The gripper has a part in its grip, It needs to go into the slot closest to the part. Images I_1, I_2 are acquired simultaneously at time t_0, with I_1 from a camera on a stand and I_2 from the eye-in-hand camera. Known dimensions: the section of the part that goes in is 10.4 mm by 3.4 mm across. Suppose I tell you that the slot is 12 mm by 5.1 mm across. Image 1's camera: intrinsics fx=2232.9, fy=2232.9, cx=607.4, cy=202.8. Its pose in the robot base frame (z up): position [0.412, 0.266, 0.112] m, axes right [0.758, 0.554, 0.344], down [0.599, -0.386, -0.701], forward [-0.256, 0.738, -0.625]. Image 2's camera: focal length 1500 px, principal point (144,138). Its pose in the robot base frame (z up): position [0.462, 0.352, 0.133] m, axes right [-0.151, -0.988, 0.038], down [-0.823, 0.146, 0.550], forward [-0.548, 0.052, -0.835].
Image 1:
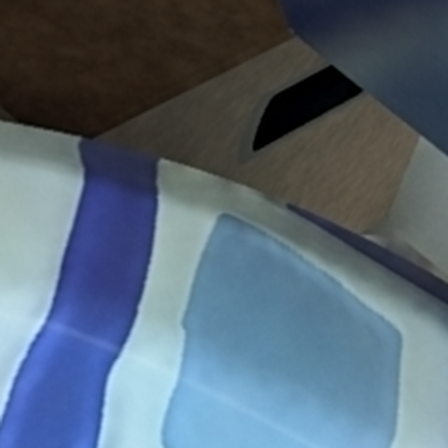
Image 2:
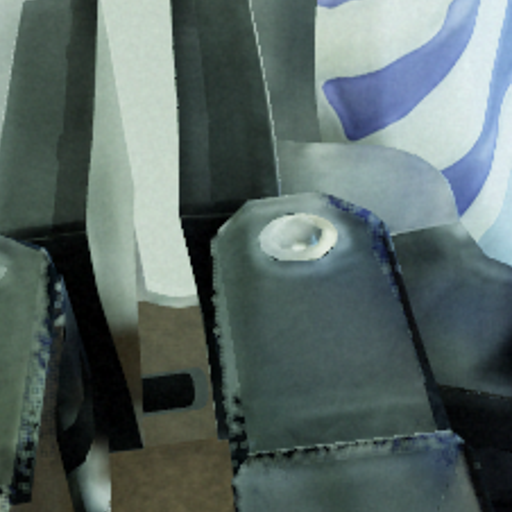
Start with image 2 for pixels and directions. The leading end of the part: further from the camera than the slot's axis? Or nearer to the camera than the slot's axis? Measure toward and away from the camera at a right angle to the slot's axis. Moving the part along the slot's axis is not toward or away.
Further
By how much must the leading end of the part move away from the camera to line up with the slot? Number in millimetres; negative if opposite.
-4.0
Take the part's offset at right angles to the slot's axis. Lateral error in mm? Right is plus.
6.3 mm
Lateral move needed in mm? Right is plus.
-6.3 mm
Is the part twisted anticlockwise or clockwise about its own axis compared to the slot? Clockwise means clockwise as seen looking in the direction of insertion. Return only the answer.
Clockwise
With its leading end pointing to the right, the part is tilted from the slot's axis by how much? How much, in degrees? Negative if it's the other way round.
-1
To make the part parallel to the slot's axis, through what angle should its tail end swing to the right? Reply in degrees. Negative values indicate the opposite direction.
-1
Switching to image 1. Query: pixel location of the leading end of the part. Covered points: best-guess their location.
(328,250)
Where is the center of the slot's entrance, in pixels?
(319,94)
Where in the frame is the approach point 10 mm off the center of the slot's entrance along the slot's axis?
(433,186)
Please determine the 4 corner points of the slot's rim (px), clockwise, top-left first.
(267,98), (388,34), (367,90), (247,156)
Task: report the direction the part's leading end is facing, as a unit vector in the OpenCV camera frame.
[-0.75, -0.60, 0.27]
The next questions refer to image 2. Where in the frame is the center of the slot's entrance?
(136,396)
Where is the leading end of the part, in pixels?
(180,302)
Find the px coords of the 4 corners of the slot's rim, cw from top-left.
(77,387), (193,371), (196,405), (77,422)
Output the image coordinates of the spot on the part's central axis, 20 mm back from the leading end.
(154,139)
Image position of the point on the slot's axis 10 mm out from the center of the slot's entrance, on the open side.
(120,322)
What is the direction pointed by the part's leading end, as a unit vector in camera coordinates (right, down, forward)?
[0.13, 0.82, 0.55]
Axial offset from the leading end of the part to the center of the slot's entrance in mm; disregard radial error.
7.7 mm
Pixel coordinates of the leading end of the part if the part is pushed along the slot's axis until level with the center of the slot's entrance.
(190,358)
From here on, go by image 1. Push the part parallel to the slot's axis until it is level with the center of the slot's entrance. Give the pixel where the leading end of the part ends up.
(241,178)
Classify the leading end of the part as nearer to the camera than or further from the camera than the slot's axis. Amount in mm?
Nearer, 1.1 mm
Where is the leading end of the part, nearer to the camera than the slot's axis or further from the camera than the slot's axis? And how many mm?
Nearer, 1.1 mm
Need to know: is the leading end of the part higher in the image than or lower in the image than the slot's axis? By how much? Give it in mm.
Lower, 7.4 mm
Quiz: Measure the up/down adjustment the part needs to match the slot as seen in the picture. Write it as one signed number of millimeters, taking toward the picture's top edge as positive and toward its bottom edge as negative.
+7.4 mm
